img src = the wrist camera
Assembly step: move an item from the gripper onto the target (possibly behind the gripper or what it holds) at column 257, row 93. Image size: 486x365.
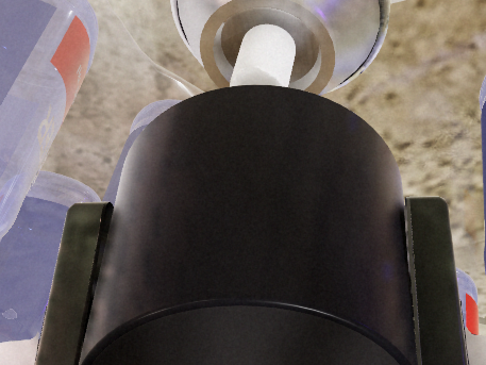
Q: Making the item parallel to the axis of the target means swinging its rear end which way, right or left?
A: left
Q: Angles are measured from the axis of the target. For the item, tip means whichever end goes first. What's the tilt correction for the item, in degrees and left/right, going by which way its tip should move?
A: 6° right
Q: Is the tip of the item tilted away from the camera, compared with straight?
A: Yes
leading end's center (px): (261, 198)
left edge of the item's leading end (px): (121, 175)
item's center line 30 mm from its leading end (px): (253, 325)
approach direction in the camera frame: [0.13, -0.68, 0.72]
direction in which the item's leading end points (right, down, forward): [0.02, -0.67, 0.74]
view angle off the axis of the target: 38 degrees
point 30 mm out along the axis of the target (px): (232, 190)
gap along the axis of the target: 30.9 mm
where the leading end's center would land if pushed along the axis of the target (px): (283, 96)
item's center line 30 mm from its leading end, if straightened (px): (233, 325)
